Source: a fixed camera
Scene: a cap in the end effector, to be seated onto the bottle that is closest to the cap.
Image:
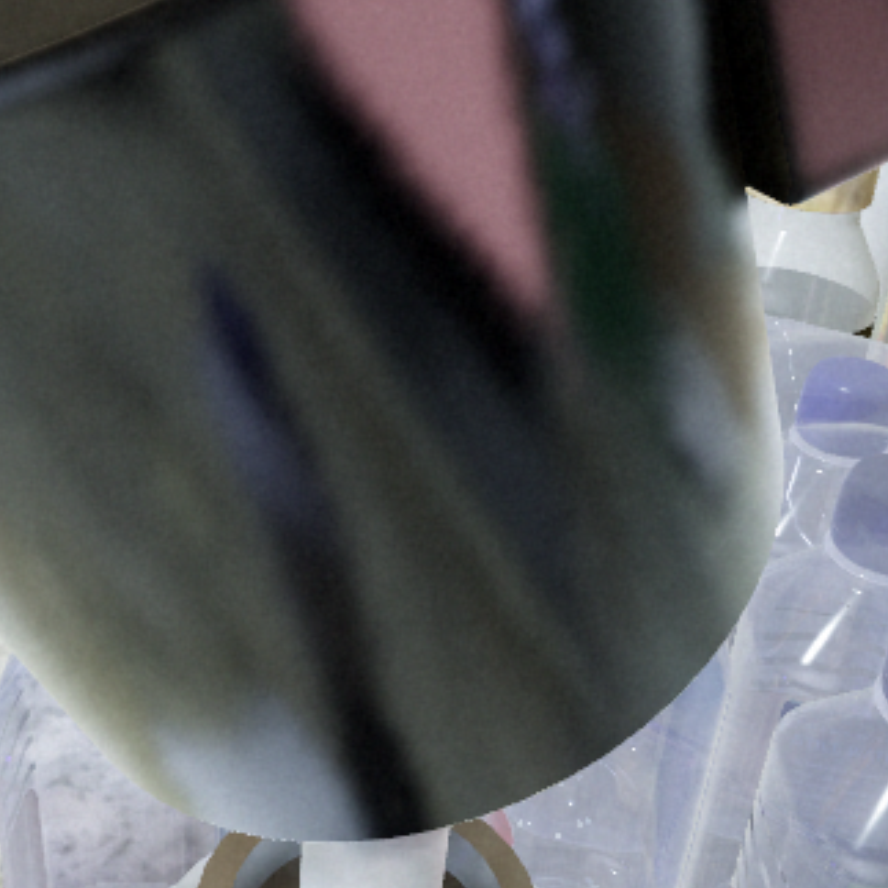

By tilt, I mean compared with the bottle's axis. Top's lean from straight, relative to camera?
16° toward the camera.
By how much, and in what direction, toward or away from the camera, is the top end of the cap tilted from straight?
16° toward the camera
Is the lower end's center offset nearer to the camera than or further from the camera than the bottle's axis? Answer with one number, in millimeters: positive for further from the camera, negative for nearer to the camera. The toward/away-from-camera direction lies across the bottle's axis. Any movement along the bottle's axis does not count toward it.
0.1
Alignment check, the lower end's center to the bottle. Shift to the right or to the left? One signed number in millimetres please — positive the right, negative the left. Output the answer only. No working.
0.5
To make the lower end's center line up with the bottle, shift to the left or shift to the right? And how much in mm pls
0.5 mm right
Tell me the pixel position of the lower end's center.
(393, 489)
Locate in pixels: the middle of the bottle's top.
(377, 789)
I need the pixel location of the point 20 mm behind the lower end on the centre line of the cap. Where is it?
(291, 267)
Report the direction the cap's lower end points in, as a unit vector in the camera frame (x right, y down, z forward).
[0.32, 0.70, 0.64]
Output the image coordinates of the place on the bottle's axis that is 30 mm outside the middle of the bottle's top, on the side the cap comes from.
(403, 469)
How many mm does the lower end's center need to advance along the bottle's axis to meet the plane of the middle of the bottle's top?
28.3 mm
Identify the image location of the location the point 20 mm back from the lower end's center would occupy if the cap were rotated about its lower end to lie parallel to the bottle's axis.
(414, 214)
